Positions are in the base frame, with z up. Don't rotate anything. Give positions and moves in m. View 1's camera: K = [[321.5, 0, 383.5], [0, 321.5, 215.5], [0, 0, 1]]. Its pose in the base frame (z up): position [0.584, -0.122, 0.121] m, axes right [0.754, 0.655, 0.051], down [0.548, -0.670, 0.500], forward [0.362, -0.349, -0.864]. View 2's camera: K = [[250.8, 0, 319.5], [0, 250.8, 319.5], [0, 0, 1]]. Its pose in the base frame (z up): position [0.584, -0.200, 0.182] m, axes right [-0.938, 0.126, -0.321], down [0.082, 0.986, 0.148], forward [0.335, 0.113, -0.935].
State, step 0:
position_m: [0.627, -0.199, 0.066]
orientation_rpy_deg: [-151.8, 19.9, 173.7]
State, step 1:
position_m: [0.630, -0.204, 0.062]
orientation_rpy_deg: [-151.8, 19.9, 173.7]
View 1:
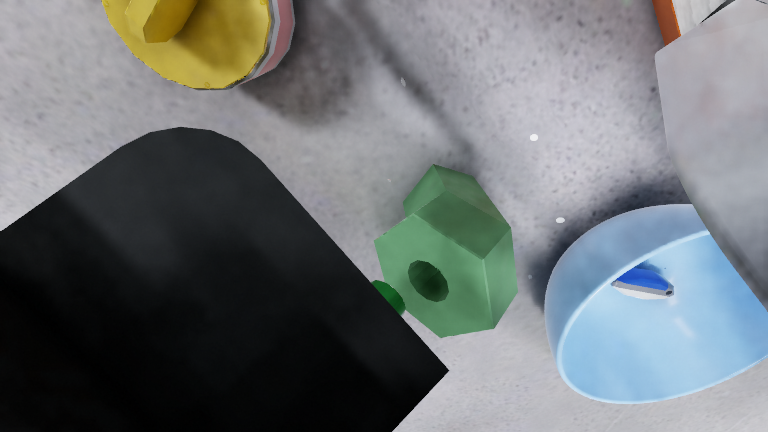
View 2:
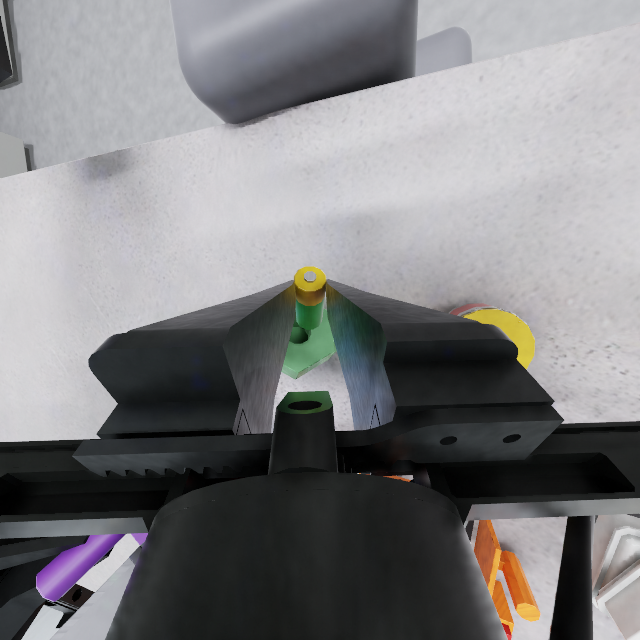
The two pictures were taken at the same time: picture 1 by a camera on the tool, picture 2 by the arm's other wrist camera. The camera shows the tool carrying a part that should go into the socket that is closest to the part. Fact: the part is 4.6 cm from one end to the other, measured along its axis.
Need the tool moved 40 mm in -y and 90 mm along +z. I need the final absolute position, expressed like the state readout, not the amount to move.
[0.630, -0.244, 0.152]
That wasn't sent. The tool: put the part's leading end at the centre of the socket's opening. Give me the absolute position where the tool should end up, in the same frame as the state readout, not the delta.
[0.644, -0.195, 0.052]
